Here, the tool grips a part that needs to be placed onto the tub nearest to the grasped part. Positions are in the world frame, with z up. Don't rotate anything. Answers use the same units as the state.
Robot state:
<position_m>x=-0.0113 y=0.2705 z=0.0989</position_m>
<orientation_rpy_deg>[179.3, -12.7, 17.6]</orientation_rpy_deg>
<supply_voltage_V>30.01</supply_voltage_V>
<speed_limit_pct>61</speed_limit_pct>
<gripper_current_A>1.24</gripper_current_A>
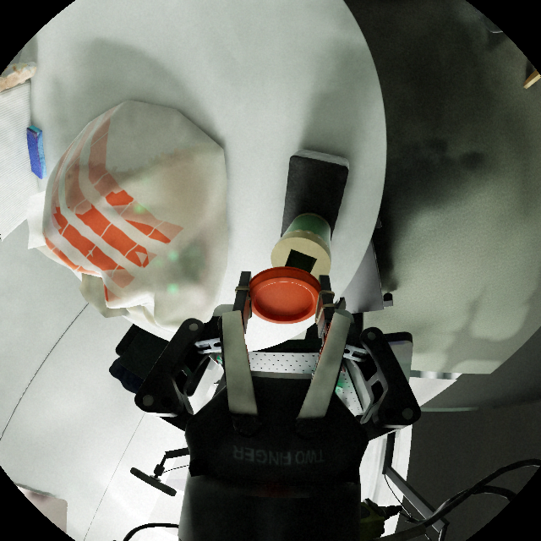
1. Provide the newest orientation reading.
[179.3, -12.7, 17.6]
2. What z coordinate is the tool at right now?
0.0989
